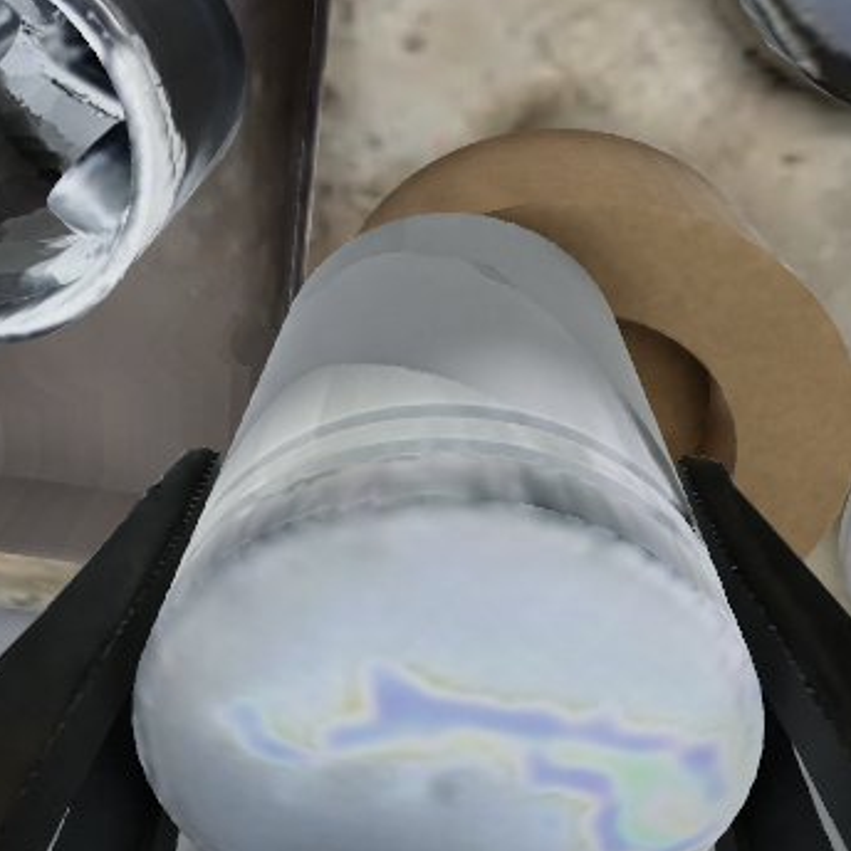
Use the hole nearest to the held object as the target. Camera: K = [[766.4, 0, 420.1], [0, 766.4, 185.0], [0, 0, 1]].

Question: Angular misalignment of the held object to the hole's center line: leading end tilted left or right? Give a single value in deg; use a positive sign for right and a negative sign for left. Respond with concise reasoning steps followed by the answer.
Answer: Leading end at (449, 374)
50 mm back along its center line: (452, 647)
If it were straight, that would be at (441, 646)
The difference has a component of 10.7 px right
At about 9.29 px/mm, that's 10.7 / 9.29 = 1.2 mm
Its rear end leans asin(1.2 / 50) = 1° that way, so its leading end points left
Answer: -1

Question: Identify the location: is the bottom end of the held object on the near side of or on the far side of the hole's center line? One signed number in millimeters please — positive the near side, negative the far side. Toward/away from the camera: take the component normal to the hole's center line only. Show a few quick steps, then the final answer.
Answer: Leading end at (449, 374), hole at (571, 459)
Gap along the axis ≈ 4.2 mm
Pushed straight in, it lands at (449, 360)
Its miss has a component of 106.9 px to the near side
Scale that way ≈ 4.71 px/mm
Offset = 106.9 / 4.71 = 22.7 mm
Answer: 22.7

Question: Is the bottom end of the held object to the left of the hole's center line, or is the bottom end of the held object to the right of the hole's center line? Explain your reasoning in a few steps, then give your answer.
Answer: Leading end at (449, 374), hole at (571, 459)
Gap along the axis ≈ 4.2 mm
Pushed straight in, it lands at (449, 360)
Its miss has a component of 111.4 px left
Scale that way ≈ 5.67 px/mm
Offset = 111.4 / 5.67 = 19.6 mm
Answer: Left
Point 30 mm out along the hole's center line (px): (598, 601)
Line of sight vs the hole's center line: 41°
